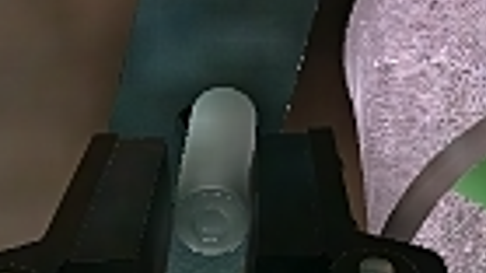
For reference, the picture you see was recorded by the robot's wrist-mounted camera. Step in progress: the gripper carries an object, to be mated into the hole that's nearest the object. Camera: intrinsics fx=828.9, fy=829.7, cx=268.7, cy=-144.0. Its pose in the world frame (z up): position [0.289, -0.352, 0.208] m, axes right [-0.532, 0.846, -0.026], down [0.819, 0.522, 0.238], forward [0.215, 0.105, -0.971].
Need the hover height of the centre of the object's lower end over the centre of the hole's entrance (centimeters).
0.26 cm
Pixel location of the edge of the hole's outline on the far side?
(202, 166)
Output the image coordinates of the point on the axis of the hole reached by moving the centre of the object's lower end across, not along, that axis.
(206, 140)
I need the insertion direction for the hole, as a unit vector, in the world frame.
[0.00, 0.00, -1.00]
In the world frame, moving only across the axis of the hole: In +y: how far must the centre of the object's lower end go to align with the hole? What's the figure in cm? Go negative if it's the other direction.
0.00
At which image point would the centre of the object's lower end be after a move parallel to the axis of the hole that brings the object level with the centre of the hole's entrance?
(224, 109)
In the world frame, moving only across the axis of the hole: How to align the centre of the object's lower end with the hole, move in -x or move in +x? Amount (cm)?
+x, 0.79 cm
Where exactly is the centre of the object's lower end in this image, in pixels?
(223, 115)
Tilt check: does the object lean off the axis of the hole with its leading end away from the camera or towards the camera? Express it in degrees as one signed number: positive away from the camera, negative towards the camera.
+1
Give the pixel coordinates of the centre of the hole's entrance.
(207, 134)
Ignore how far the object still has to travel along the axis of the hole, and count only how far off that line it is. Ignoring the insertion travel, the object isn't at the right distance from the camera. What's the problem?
It's too close to the camera.
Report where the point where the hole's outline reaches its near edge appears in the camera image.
(213, 101)
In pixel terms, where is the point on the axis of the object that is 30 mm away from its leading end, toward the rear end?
(214, 194)
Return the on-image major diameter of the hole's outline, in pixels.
74 px
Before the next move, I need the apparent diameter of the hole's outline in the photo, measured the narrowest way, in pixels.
65 px
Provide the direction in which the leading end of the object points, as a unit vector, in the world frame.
[0.02, -0.01, -1.00]
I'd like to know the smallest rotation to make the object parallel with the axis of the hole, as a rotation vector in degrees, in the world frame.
[0, 1, 0]
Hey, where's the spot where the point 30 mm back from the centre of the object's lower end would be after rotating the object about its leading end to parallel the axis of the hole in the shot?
(212, 196)
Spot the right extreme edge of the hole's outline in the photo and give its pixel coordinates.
(244, 140)
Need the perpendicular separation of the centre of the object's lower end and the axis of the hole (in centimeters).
0.79 cm
